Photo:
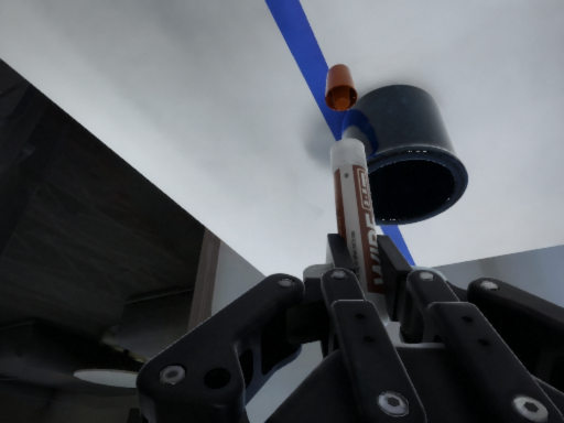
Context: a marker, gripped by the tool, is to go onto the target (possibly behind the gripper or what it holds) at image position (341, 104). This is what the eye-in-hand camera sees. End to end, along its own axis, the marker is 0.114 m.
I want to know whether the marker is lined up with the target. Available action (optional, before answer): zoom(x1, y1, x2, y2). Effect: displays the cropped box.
zoom(270, 70, 420, 220)
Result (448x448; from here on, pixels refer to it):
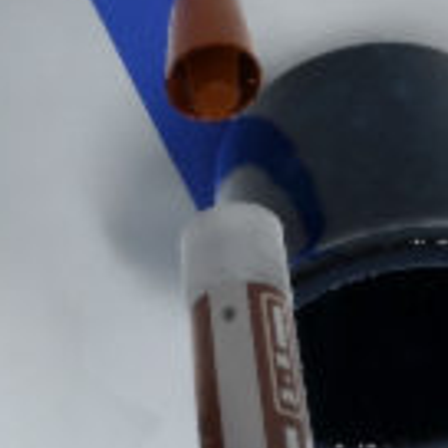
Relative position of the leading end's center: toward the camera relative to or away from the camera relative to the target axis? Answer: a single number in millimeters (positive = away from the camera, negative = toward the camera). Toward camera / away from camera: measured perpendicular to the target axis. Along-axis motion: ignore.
4.8
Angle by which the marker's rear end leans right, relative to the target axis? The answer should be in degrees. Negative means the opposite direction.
1
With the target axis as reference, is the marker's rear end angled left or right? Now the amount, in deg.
right, 1°
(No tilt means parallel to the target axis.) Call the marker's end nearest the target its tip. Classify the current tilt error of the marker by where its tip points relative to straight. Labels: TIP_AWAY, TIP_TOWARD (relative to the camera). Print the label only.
TIP_TOWARD
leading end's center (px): (230, 235)
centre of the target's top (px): (215, 102)
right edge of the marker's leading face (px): (281, 228)
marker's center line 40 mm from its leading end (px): (253, 429)
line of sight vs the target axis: 39°
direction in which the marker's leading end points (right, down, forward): [0.00, -0.86, 0.51]
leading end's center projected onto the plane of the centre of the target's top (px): (219, 121)
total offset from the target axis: 4.8 mm
